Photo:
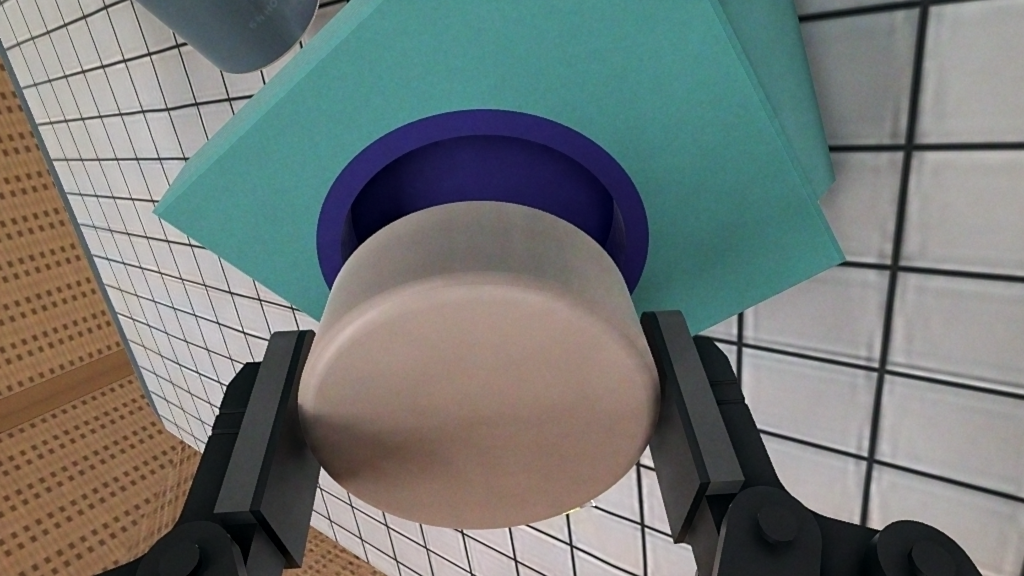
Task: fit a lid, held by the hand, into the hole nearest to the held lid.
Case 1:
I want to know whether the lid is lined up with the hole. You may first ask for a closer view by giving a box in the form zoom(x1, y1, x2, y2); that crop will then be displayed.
zoom(140, 16, 700, 576)
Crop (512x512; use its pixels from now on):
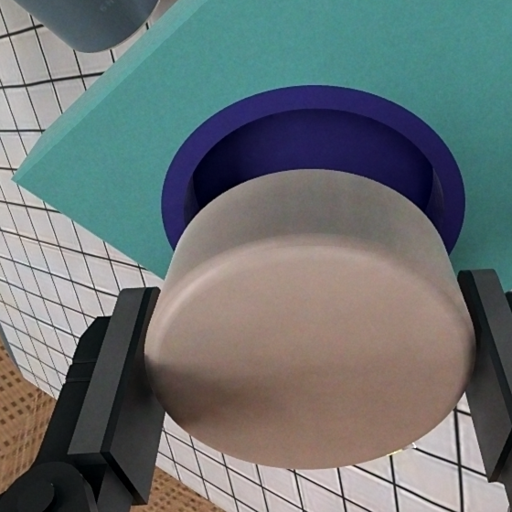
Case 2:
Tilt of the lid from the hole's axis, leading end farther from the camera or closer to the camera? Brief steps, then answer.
Leading end at (312, 291)
20 mm back along its center line: (313, 356)
If it were straight, that would be at (313, 363)
The difference has a component of 7.3 px closer to the camera
At about 2.94 px/mm, that's 7.3 / 2.94 = 2.5 mm
Its back end leans asin(2.5 / 20) = 7° that way, so its leading end points farther from the camera
Answer: farther
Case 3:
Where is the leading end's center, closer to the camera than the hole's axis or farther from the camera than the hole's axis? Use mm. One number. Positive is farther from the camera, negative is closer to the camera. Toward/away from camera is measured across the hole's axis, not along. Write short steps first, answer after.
Leading end at (312, 291), hole at (315, 225)
Gap along the axis ≈ 22.4 mm
Pushed straight in, it lands at (311, 229)
Its miss has a component of 3.1 px farther from the camera
Scale that way ≈ 2.91 px/mm
Offset = 3.1 / 2.91 = 1.1 mm
Answer: 1.1
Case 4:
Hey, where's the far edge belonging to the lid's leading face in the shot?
(314, 383)
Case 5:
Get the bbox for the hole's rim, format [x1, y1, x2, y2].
[183, 109, 444, 310]
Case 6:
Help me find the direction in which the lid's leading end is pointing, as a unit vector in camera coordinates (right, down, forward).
[-0.05, -0.58, 0.81]
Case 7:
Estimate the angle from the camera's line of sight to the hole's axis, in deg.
40°
